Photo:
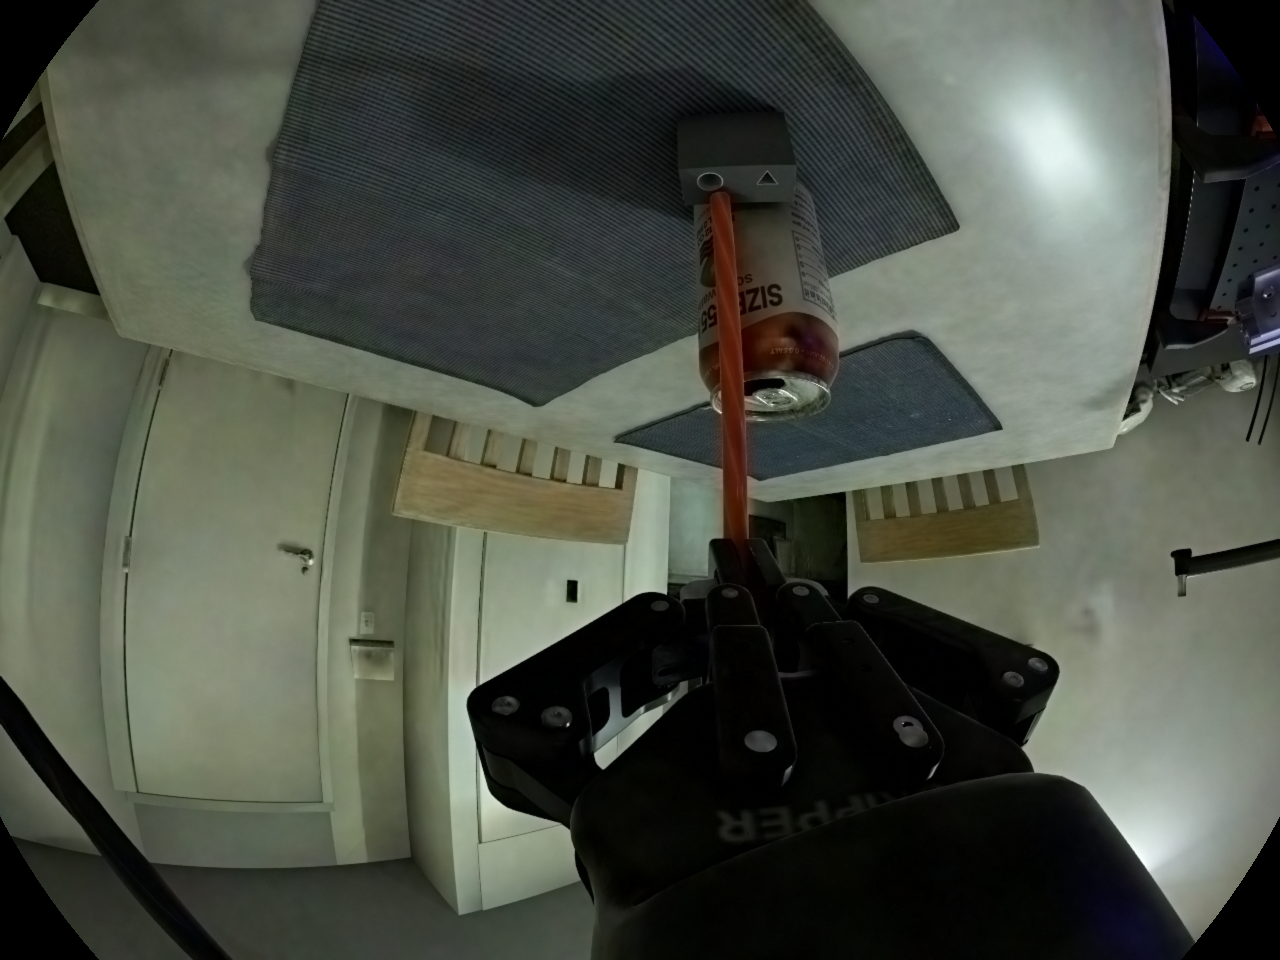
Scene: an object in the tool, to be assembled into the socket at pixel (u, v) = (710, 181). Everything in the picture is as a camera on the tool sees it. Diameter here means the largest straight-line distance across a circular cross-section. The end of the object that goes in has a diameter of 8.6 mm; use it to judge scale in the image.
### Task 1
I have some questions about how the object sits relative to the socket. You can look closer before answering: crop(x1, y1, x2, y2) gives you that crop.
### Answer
crop(670, 140, 770, 240)
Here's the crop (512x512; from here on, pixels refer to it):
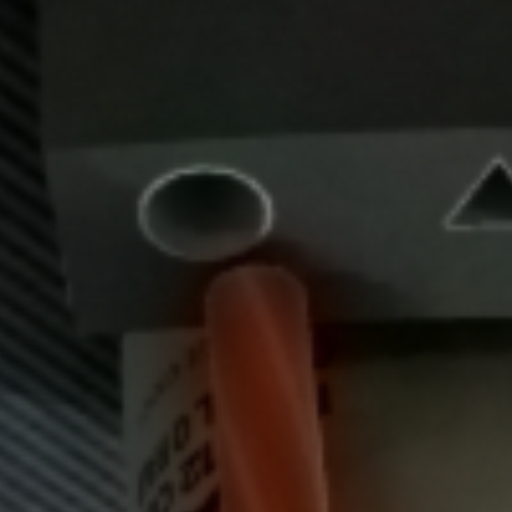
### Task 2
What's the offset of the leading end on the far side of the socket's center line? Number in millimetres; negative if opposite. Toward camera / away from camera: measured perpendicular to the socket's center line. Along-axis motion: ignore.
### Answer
8.2
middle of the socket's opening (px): (205, 214)
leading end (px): (255, 294)
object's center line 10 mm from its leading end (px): (262, 381)
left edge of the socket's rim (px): (144, 217)
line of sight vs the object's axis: 49.1°
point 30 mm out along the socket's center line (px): (221, 469)
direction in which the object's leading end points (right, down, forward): [0.01, -0.99, 0.15]
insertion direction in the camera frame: [0.03, -0.97, 0.22]
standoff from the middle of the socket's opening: 2.0 mm
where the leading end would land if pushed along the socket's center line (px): (254, 279)
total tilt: 4.5°
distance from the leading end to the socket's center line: 9.0 mm
